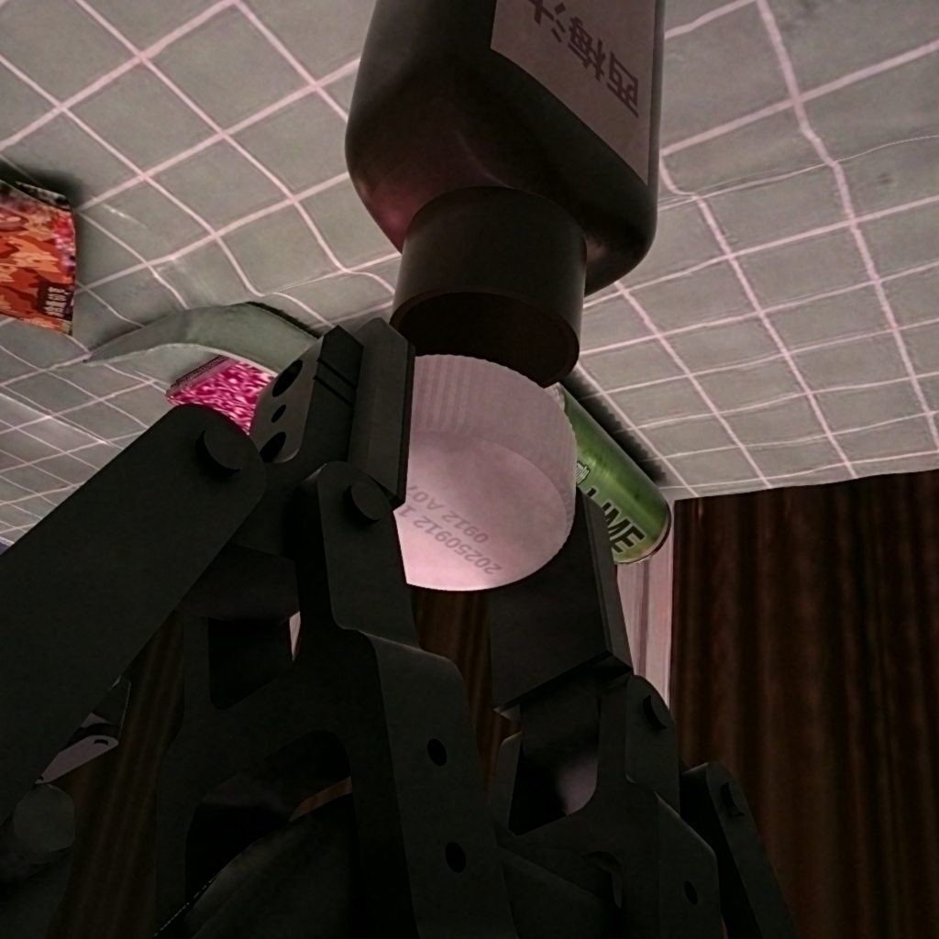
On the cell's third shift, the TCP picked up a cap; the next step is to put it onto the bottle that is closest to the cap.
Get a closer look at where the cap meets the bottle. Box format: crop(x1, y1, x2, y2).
crop(300, 210, 770, 680)
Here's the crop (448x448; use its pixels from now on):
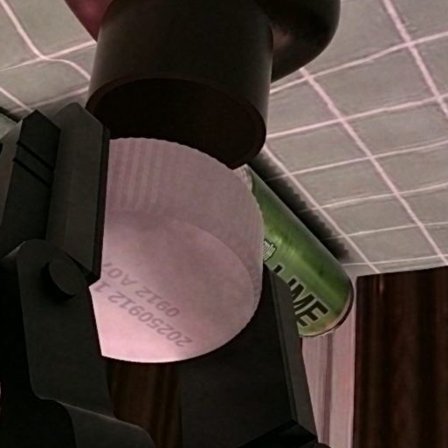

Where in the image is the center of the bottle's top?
[174, 129]

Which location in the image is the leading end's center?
[146, 226]

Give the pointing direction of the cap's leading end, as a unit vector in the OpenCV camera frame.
[0.09, -0.73, 0.68]

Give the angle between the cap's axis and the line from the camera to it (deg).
46

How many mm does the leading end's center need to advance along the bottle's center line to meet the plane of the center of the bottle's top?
21 mm

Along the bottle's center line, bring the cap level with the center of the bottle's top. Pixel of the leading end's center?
[160, 128]

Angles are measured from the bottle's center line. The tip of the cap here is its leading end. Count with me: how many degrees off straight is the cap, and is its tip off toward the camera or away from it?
17 degrees, away from the camera.

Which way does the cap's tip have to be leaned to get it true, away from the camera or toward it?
Toward

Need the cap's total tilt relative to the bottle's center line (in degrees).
17
